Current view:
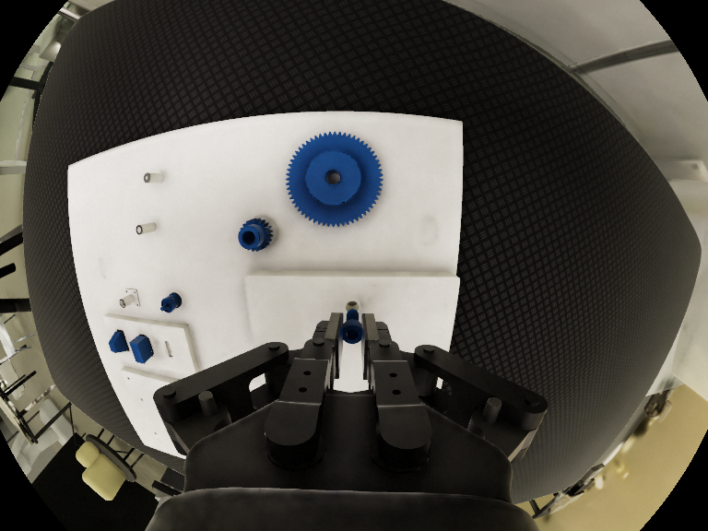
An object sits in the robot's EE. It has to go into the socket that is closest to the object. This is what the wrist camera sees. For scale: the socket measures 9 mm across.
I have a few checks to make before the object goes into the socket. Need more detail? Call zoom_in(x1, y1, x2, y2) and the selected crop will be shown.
zoom_in(310, 270, 410, 370)
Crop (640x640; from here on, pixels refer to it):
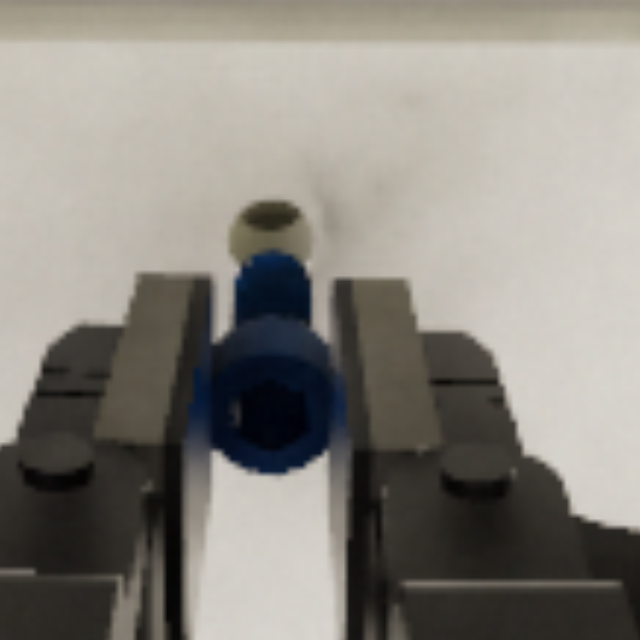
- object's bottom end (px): (272, 284)
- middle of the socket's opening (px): (271, 240)
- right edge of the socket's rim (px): (313, 238)
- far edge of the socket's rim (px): (272, 279)
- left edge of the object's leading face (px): (233, 285)
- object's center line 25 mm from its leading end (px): (271, 401)
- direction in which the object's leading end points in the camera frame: [0.00, -0.25, 0.97]
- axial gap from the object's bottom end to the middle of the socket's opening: 7.6 mm
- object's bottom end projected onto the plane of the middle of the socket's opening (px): (271, 254)
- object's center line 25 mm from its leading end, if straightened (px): (276, 400)
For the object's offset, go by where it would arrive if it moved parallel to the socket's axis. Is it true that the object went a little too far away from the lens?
Yes
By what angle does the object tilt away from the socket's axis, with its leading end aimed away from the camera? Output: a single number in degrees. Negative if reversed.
-0.3
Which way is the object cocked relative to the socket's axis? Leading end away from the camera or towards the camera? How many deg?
towards, 0.3°
